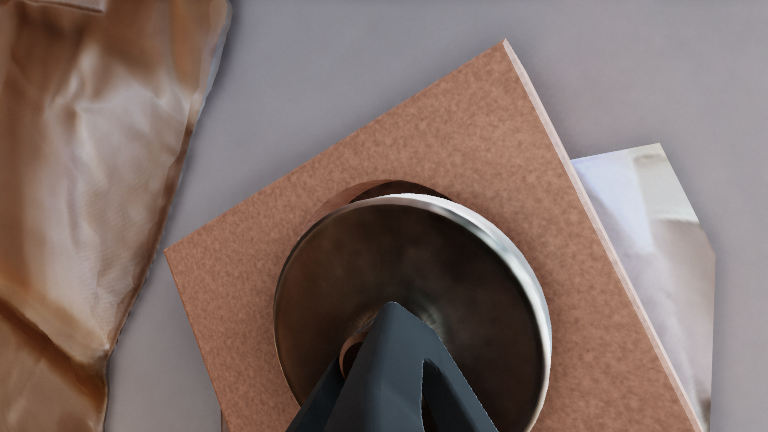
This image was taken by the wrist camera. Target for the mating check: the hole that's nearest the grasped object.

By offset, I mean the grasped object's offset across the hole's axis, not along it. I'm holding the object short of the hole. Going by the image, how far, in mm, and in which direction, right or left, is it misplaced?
10.7 mm, right
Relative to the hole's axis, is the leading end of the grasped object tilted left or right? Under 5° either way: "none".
none
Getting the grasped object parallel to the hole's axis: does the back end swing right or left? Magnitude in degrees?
Left, 3°
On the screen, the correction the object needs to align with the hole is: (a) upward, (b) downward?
(a) upward
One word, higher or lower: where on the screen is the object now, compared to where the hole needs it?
lower
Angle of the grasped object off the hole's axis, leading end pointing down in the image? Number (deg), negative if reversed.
-3
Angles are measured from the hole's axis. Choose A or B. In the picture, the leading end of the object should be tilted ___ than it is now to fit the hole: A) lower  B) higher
A
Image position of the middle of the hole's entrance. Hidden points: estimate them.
[387, 300]
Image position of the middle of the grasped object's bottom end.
[411, 324]
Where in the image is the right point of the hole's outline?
[511, 316]
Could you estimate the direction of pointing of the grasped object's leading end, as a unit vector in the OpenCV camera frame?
[0.38, -0.11, 0.92]
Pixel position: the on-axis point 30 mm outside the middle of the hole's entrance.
[331, 332]
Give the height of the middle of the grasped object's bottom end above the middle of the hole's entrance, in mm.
7.9 mm
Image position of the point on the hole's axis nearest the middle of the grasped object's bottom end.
[374, 307]
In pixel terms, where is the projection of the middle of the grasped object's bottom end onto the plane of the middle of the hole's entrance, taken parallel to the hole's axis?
[421, 316]
